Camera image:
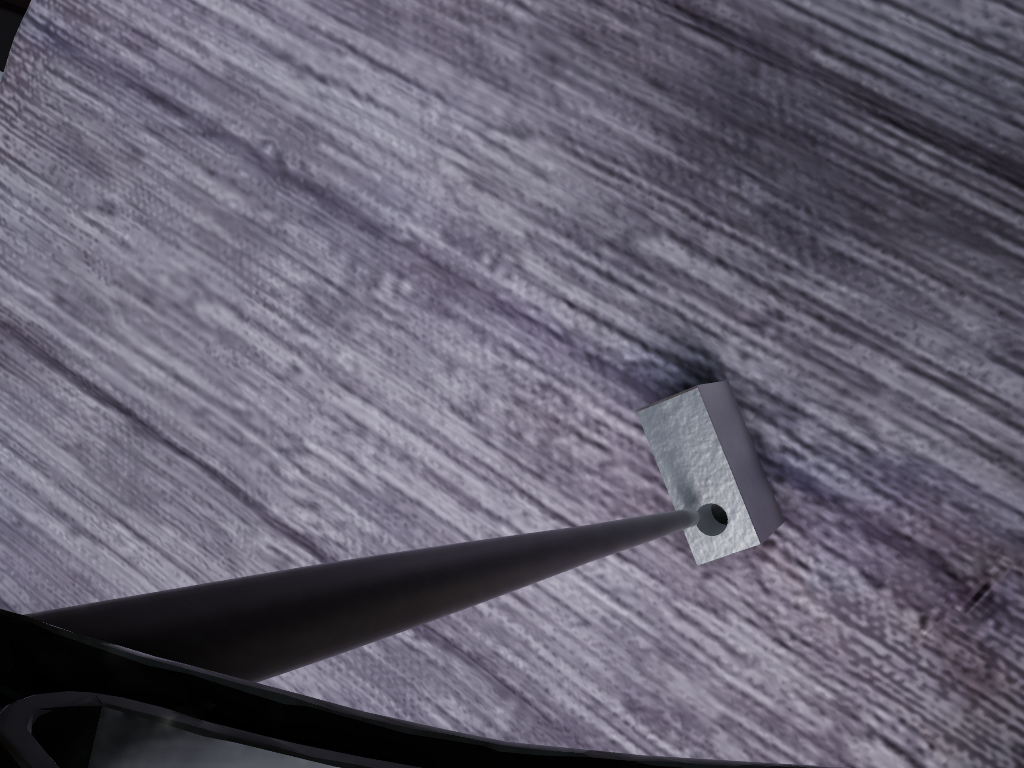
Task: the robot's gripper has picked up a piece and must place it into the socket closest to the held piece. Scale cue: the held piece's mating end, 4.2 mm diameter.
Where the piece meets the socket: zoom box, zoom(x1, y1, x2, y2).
zoom(650, 470, 750, 570)
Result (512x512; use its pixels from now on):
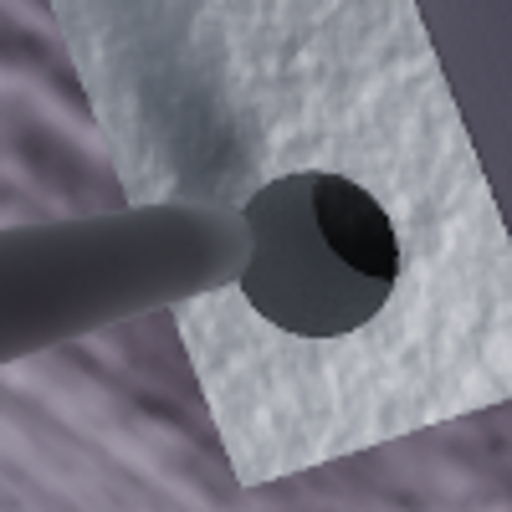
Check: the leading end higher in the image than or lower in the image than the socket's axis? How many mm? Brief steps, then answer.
Leading end at (213, 241), socket at (314, 254)
Gap along the axis ≈ 5.0 mm
Pushed straight in, it lands at (240, 224)
Its miss has a component of 25.8 px up in the image
Scale that way ≈ 23.74 px/mm
Offset = 25.8 / 23.74 = 1.1 mm
So: 1.1 mm higher
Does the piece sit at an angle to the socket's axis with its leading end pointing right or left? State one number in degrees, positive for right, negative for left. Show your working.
Leading end at (213, 241)
30 mm back along its center line: (26, 288)
If it were straight, that would be at (29, 357)
The difference has a component of 4.1 px left
At about 26.79 px/mm, that's 4.1 / 26.79 = 0.2 mm
Its back end leans asin(0.2 / 30) = 0° that way
So: 0
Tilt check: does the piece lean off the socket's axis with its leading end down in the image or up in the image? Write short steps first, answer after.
Leading end at (213, 241)
30 mm back along its center line: (26, 288)
If it were straight, that would be at (29, 357)
The difference has a component of 67.8 px up in the image
At about 27.27 px/mm, that's 67.8 / 27.27 = 2.5 mm
Its back end leans asin(2.5 / 30) = 5° that way, so its leading end points down in the image
So: Down
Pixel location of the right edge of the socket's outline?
(399, 259)
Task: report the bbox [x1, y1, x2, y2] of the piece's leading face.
[168, 194, 259, 287]
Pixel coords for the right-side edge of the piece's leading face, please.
(259, 243)
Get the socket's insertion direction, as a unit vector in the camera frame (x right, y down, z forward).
[0.37, -0.03, 0.93]
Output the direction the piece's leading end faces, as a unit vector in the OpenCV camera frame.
[0.37, 0.05, 0.93]
